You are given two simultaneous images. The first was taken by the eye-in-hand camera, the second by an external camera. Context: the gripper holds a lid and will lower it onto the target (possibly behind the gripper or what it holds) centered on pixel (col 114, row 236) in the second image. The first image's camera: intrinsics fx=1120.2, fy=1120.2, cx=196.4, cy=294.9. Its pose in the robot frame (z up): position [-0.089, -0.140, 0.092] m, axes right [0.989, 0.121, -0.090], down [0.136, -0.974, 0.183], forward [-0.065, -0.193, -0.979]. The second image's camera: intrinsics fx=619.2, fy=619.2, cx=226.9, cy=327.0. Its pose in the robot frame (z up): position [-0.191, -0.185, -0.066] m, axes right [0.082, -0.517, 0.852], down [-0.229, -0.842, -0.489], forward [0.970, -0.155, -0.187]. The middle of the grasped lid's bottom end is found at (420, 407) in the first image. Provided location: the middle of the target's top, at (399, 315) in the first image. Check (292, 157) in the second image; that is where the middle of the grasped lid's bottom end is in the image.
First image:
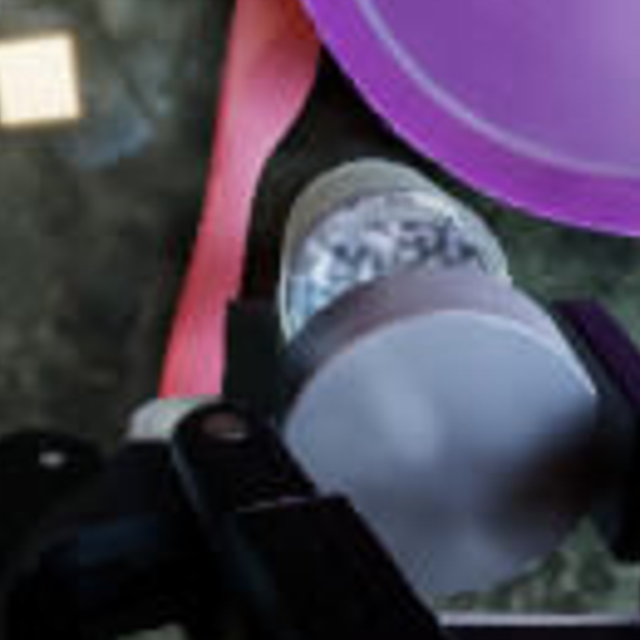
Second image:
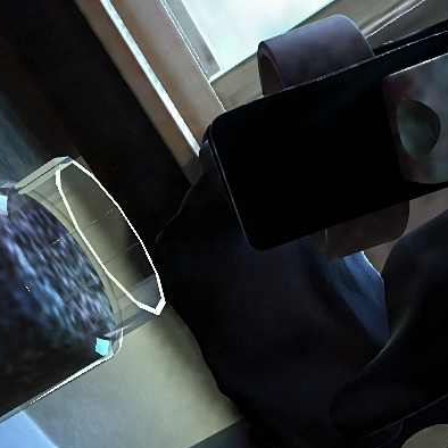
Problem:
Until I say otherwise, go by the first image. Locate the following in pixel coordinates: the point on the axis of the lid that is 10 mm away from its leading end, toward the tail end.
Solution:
(433, 444)
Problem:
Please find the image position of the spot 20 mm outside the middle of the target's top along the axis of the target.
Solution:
(410, 340)
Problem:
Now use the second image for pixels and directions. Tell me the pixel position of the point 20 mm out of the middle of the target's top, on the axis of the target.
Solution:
(197, 183)
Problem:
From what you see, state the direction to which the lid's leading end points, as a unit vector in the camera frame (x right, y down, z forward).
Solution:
[-0.95, 0.32, 0.05]
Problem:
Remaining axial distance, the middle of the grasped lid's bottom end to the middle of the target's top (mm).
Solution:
38.3 mm
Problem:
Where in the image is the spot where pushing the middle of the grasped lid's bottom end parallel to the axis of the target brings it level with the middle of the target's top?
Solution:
(129, 258)
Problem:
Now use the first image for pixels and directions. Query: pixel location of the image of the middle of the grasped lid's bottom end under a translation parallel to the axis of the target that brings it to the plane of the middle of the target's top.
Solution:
(397, 345)
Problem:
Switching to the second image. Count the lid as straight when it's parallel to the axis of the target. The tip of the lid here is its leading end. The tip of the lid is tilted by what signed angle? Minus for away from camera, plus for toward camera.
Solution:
+5°
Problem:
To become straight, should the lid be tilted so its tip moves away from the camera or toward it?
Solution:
It should be tilted so its tip moves away from the camera.
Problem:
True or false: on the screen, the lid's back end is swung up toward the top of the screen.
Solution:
False
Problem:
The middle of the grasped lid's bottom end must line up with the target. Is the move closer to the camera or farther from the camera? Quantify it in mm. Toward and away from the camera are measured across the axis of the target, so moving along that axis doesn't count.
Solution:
0.2 mm closer
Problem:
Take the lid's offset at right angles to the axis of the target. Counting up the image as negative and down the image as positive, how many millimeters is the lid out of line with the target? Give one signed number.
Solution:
+5.4 mm
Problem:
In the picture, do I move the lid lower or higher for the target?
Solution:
Move it higher in the picture.
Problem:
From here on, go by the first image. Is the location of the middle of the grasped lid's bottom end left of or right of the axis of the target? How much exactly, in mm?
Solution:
0.2 mm left
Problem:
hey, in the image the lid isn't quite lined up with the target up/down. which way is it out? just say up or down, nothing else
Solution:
down
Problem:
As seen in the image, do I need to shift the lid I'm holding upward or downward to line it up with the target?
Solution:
upward
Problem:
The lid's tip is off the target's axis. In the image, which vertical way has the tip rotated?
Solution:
Up
